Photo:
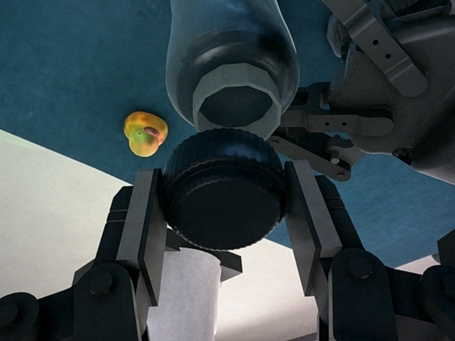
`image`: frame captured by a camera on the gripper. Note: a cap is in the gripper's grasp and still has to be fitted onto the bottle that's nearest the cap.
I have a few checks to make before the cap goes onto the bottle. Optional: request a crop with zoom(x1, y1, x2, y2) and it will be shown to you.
zoom(90, 30, 350, 290)
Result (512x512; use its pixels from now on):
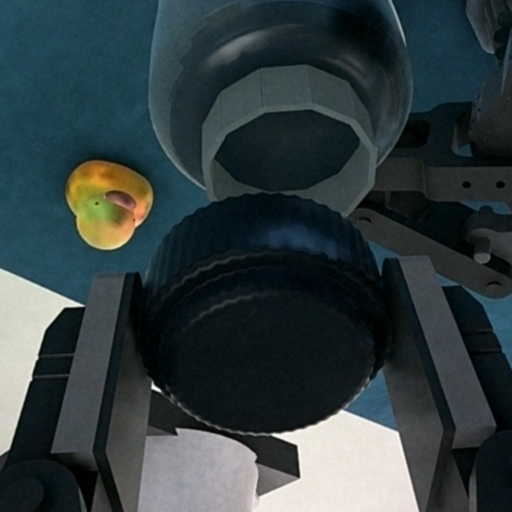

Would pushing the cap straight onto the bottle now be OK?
No. Tilt the cap's rear end 12 degrees farther from the camera, pivoting on its leading end. Shift the cap 7.1 mm right and 1.3 mm closer to the camera. Then push it straight on.

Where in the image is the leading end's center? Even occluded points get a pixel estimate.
[262, 288]

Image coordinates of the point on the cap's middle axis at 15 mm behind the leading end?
[265, 348]

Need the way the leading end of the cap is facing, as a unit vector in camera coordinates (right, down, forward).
[-0.05, -0.63, 0.77]

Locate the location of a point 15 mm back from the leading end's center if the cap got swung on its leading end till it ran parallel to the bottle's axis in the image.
[267, 360]

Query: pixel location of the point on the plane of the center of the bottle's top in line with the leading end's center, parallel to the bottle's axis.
[255, 183]
